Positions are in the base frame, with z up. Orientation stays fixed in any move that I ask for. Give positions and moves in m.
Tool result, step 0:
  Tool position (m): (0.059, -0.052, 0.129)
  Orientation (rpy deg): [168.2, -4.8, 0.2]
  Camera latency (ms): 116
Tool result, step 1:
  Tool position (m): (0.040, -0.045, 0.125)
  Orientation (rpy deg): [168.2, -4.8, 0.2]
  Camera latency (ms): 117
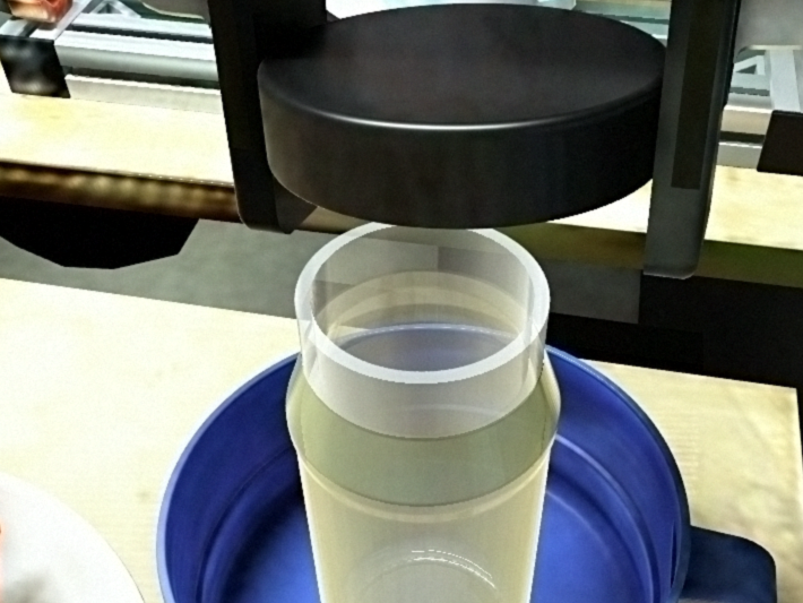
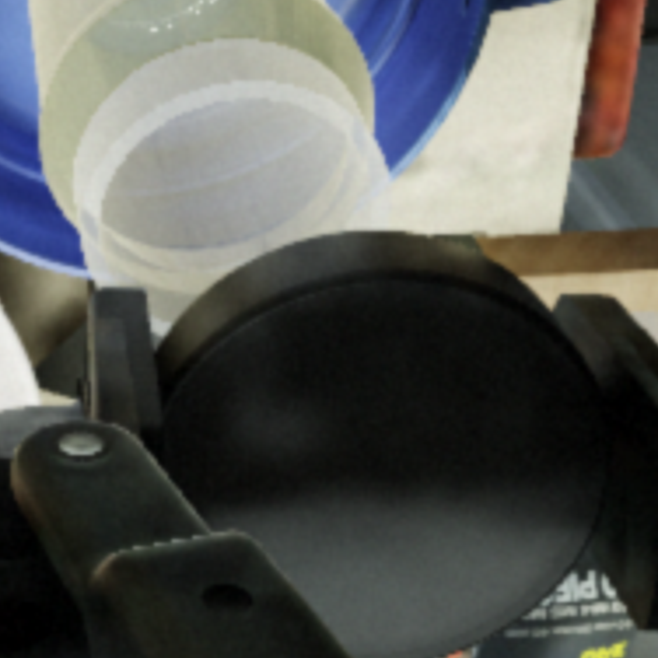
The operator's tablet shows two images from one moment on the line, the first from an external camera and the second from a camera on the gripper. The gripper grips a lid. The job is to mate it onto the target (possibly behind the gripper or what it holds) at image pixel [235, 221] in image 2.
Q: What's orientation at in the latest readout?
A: [168.2, -4.8, 0.2]
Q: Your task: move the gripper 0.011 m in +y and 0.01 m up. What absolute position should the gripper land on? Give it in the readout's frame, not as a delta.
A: (0.040, -0.034, 0.135)
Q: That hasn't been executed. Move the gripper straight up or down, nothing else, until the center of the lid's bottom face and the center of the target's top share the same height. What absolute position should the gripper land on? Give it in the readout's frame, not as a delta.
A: (0.040, -0.045, 0.092)
